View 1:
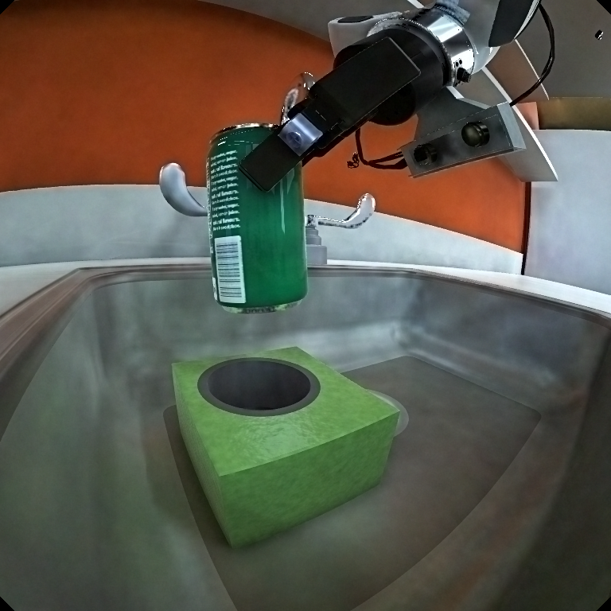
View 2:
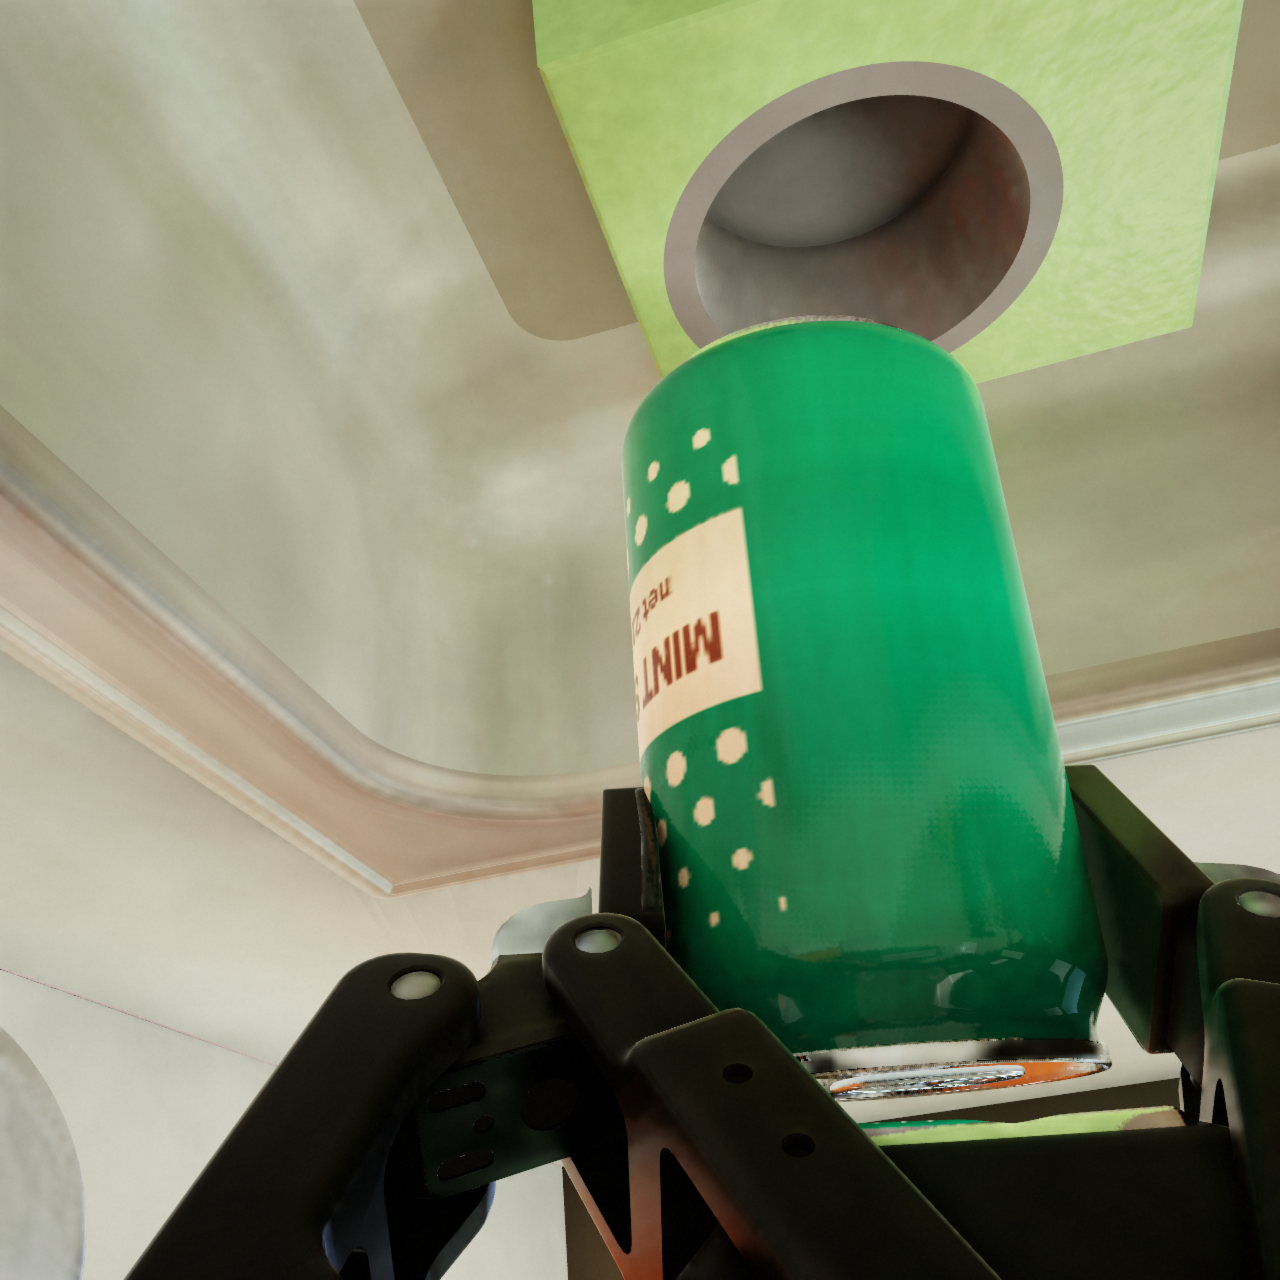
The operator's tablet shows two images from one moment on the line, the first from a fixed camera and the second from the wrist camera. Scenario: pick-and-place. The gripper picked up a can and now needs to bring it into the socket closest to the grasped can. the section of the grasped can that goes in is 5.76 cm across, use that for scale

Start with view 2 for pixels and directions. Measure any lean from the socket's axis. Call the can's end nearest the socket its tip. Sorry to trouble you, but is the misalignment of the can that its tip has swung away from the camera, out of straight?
No
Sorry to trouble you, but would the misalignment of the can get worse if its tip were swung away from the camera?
No
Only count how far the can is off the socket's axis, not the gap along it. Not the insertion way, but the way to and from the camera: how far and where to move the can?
9.8 mm farther from the camera
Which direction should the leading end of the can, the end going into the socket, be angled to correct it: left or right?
left
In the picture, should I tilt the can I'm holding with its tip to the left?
Yes
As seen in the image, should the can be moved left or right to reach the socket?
Right
